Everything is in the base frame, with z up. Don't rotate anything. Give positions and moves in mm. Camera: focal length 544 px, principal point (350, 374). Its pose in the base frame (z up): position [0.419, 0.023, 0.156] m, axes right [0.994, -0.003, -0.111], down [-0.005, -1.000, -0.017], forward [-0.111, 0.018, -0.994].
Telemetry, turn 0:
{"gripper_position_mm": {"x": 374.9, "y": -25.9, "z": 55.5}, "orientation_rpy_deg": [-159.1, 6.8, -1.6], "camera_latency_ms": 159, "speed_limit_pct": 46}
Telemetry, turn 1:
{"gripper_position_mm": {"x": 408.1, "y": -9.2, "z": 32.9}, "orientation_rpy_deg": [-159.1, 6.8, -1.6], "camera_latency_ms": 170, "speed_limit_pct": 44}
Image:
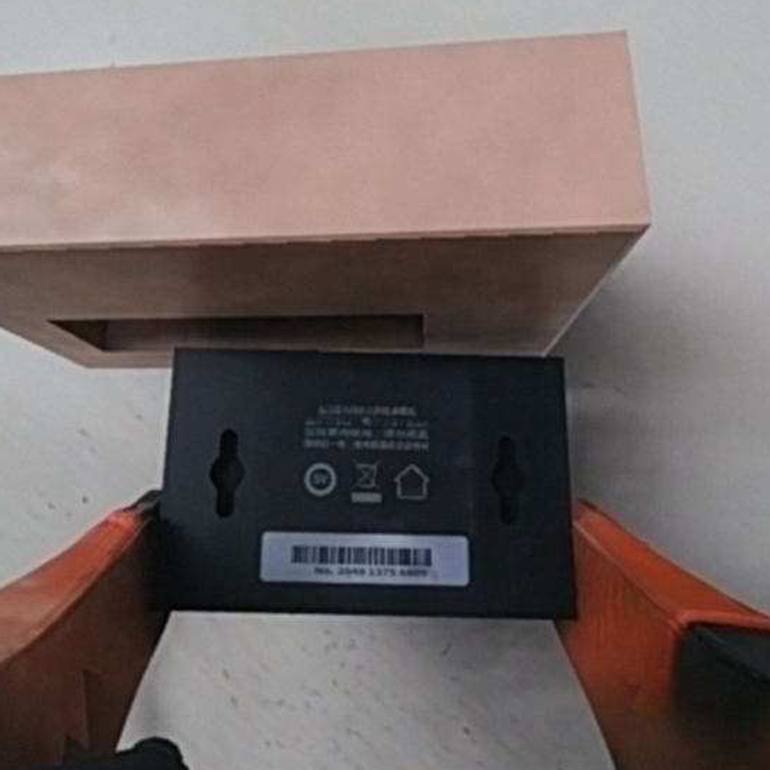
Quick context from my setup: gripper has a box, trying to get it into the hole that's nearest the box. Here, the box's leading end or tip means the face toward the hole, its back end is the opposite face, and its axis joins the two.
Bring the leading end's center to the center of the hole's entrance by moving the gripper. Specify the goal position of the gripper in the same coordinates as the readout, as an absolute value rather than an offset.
{"x": 379.9, "y": -2.6, "z": 35.6}
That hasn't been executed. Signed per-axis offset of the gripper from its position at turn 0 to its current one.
{"x": 33.2, "y": 16.7, "z": -22.6}
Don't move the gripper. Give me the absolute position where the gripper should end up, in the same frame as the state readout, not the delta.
{"x": 408.1, "y": -9.2, "z": 32.9}
